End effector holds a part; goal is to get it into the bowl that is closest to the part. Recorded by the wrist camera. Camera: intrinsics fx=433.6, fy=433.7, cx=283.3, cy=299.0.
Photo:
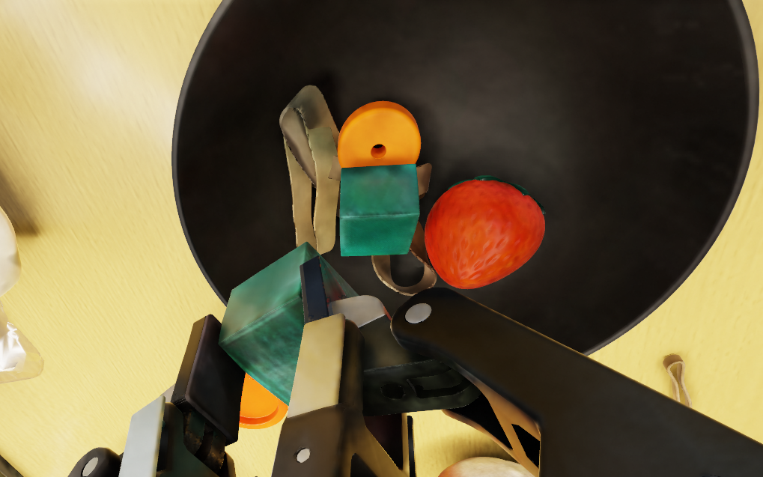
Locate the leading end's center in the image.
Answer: x=302, y=299
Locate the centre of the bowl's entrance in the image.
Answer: x=415, y=221
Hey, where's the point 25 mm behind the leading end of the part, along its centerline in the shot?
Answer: x=298, y=347
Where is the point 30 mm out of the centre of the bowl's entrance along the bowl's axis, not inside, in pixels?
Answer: x=418, y=272
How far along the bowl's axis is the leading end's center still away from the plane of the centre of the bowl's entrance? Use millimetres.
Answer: 10 mm
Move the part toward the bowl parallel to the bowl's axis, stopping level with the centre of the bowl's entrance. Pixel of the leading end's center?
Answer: x=306, y=282
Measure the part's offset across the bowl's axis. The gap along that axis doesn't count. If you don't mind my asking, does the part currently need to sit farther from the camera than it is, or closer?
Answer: closer
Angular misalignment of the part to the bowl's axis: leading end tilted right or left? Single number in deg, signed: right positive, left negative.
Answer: -7
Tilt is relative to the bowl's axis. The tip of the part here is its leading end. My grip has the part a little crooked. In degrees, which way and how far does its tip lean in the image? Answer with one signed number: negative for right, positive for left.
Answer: 7°
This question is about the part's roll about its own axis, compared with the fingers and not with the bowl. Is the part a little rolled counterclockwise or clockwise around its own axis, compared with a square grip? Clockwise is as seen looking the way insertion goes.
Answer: Counterclockwise
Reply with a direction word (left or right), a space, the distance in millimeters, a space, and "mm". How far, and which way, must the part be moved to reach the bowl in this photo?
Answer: right 35 mm
